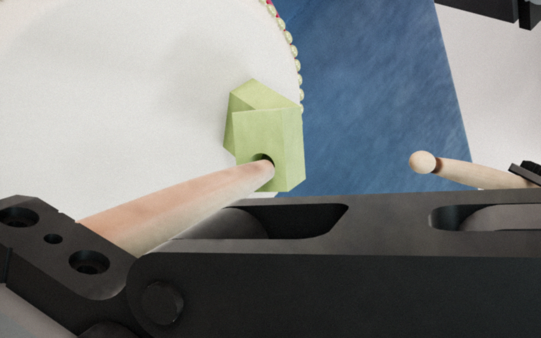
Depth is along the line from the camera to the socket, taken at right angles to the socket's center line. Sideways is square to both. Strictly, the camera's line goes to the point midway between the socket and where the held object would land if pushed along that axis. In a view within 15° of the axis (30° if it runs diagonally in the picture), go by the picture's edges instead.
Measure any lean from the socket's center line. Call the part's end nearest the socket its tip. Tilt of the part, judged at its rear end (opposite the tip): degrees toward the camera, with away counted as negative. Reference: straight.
-7°

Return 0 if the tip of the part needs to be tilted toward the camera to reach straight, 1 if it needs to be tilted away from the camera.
1

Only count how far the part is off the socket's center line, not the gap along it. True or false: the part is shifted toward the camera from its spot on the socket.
True

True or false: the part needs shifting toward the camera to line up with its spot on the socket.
False

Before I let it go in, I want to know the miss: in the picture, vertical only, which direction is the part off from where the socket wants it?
Down

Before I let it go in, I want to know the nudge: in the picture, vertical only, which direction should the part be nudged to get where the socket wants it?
Up

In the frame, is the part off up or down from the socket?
down
